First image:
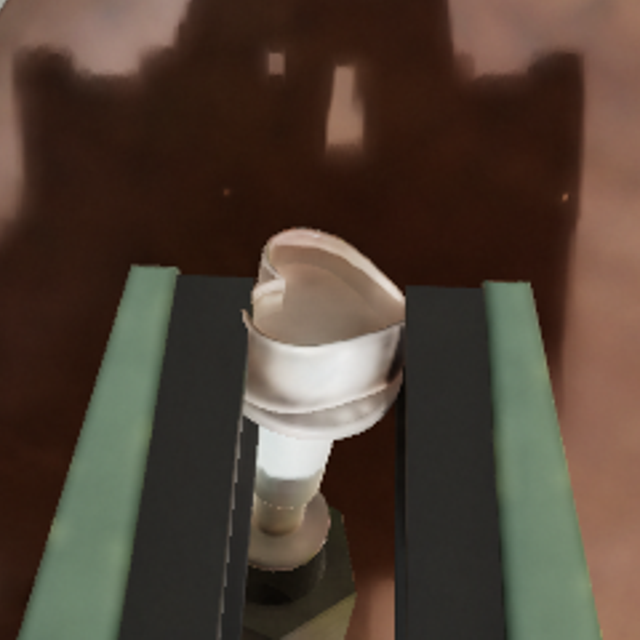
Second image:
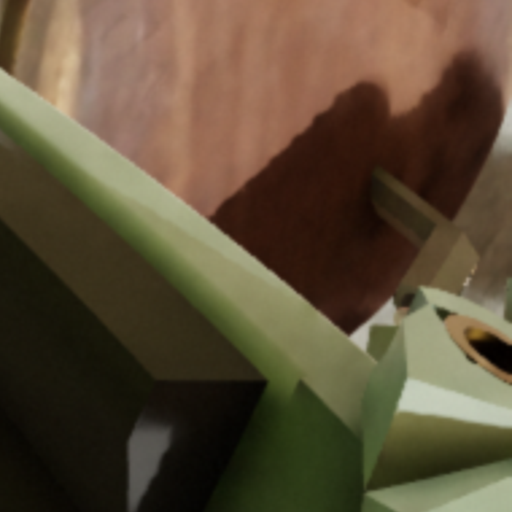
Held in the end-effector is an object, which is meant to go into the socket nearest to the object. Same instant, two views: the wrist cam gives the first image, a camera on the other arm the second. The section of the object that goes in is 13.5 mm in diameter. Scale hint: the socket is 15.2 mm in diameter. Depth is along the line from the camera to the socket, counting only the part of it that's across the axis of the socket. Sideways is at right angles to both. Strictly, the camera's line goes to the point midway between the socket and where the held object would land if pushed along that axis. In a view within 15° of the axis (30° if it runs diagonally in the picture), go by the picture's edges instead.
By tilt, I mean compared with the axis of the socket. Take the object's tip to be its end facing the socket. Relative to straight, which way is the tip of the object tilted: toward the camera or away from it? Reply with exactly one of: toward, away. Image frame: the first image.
away
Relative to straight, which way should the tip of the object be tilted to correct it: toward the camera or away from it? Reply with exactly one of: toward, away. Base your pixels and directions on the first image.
toward
